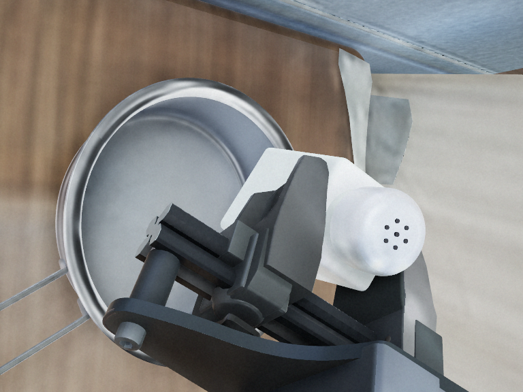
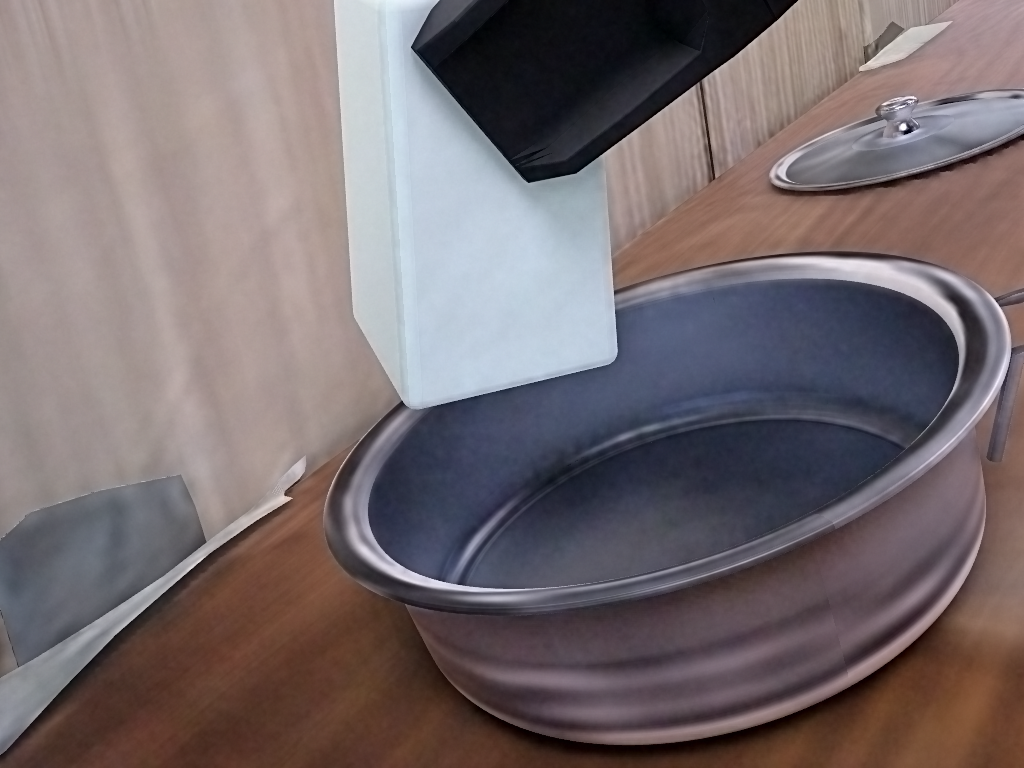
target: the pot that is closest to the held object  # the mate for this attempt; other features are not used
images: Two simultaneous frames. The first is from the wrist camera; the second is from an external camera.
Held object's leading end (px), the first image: [278, 210]
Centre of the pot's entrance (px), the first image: [206, 221]
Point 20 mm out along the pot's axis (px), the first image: [241, 223]
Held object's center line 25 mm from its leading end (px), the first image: [308, 216]
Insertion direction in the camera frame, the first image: [-0.64, 0.01, 0.77]
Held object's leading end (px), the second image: [479, 341]
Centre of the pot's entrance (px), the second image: [635, 388]
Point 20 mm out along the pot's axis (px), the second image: [594, 267]
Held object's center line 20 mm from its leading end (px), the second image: [472, 224]
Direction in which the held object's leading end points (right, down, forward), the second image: [0.04, 0.86, 0.51]
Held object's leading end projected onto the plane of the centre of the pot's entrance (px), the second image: [503, 402]
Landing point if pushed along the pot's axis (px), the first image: [259, 209]

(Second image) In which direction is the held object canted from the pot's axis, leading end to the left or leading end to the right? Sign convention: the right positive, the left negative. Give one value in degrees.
-17

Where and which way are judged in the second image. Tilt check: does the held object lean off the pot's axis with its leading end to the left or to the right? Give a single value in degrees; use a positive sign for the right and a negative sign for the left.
-17

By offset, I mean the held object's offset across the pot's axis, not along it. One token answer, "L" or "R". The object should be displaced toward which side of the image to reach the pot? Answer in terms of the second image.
R

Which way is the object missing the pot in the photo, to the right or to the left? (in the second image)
It's missing it to the left.

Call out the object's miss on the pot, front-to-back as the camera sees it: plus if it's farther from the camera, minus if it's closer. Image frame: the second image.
+13 mm

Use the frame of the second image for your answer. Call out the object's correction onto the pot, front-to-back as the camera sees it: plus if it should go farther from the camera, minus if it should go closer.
-13 mm

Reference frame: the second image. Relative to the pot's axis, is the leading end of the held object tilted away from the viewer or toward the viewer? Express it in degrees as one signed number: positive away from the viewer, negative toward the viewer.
10

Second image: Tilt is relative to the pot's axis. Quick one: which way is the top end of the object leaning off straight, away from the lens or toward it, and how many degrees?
Toward the lens, 10°

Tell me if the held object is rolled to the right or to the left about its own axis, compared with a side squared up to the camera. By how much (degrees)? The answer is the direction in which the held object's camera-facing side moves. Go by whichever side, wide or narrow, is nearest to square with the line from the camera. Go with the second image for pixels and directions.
18° right
